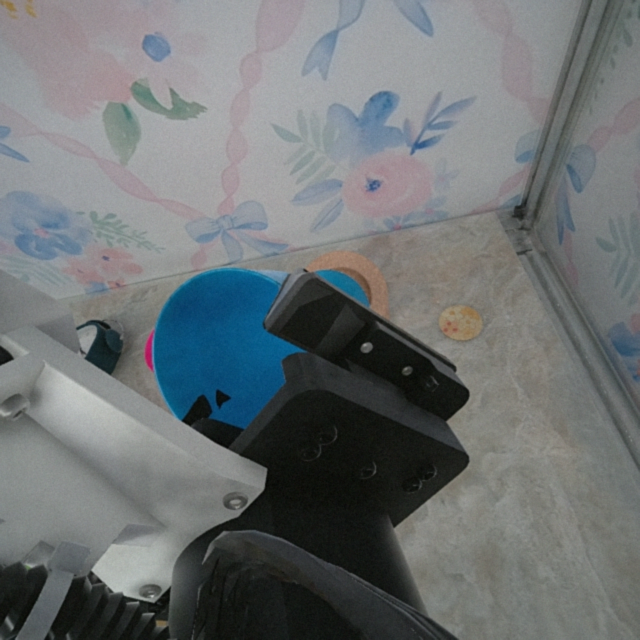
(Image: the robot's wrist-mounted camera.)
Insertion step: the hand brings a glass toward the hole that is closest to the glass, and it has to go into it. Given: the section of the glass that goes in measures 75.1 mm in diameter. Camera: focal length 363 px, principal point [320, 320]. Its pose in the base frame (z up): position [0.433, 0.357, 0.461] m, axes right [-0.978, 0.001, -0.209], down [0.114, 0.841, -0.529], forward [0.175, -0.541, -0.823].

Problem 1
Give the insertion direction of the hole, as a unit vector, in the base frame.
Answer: [0.00, -0.60, -0.80]

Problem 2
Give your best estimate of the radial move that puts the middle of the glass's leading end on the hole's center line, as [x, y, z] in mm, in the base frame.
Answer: [4.7, -8.2, 6.2]

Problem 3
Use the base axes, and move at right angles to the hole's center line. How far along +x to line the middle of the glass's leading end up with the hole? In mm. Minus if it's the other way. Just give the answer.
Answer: 5

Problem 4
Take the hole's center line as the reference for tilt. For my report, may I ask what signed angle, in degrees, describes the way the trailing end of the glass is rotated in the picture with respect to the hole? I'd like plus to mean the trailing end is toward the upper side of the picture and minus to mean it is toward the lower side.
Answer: -3°

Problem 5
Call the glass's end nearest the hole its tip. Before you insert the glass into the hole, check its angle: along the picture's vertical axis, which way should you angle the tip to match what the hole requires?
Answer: Down

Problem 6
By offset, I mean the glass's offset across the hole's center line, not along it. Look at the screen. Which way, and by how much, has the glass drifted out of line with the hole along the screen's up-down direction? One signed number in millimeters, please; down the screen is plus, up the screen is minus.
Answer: +10 mm

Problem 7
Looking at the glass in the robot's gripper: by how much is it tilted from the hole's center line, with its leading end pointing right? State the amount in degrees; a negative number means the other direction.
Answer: 6

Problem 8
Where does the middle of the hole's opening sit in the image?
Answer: [340, 297]

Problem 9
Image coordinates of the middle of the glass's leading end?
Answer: [327, 313]

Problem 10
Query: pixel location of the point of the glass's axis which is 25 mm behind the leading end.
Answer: [319, 317]

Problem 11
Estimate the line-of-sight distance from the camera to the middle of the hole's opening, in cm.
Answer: 47.5 cm

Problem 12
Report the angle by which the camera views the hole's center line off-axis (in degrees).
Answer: 6

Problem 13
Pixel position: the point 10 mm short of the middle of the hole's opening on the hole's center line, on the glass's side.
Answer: [340, 297]

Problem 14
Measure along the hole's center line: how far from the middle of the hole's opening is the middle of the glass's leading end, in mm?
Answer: Hard to tell from nearly end-on: about 157 to 205 mm. A side view would help.

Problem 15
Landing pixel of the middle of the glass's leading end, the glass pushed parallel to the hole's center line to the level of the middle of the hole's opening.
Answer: [345, 304]

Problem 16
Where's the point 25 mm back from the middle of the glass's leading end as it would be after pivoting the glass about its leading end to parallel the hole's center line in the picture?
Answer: [322, 315]
